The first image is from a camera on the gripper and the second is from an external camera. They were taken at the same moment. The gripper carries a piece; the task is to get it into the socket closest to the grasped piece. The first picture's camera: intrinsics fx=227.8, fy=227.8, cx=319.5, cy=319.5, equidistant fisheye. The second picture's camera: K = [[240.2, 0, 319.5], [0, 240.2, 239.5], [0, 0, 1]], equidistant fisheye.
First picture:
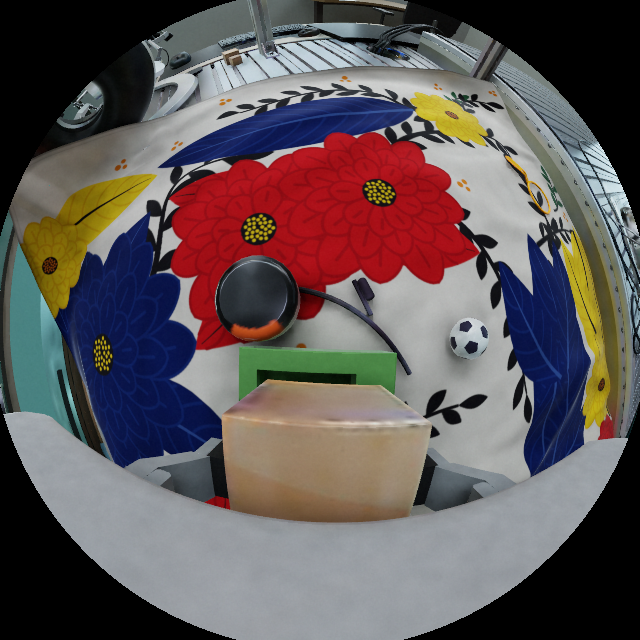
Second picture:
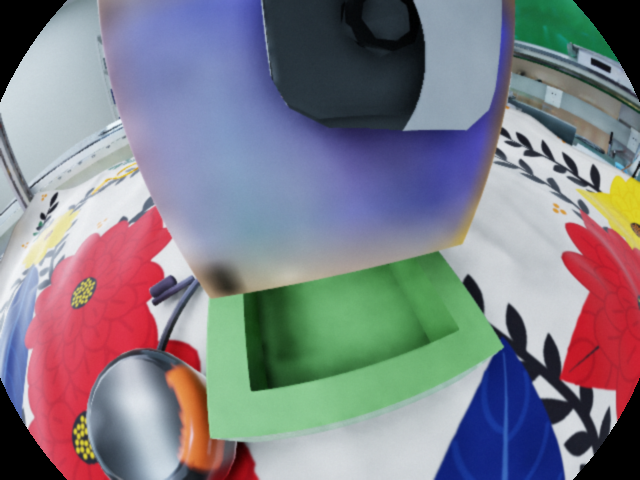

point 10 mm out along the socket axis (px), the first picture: (303, 425)
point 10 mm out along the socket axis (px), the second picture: (333, 260)
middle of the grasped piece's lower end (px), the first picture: (321, 436)
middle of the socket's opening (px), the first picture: (304, 420)
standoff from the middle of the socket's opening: 26.9 mm
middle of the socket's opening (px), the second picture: (334, 280)

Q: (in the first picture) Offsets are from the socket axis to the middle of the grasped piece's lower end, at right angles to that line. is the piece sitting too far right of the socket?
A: yes

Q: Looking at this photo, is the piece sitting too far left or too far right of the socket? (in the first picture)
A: It's sitting too far right.
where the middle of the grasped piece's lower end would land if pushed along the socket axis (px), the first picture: (320, 419)
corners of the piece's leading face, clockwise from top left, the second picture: (230, 173), (373, 151), (463, 245), (209, 300)
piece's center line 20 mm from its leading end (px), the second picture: (315, 131)
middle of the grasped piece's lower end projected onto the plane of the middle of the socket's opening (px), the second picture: (324, 260)
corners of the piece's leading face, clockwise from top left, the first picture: (267, 378), (381, 385), (368, 480), (266, 475)
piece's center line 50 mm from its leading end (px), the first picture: (322, 494)

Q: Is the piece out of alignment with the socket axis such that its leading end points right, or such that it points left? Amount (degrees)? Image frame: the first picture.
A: right, 1 deg

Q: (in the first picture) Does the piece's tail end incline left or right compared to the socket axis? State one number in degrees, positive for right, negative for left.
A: -1
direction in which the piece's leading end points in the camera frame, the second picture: [0.06, 0.73, 0.68]
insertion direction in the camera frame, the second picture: [0.07, 0.74, 0.67]
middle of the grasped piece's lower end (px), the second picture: (319, 197)

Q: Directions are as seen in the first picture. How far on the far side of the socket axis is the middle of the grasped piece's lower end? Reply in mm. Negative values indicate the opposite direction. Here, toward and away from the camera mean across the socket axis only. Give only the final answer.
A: -1.1

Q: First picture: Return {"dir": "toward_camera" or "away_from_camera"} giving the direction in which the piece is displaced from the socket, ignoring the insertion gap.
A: {"dir": "toward_camera"}

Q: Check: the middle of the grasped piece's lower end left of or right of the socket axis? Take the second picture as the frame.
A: left

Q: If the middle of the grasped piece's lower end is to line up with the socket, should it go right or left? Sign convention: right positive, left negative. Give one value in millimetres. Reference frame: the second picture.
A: 3.0
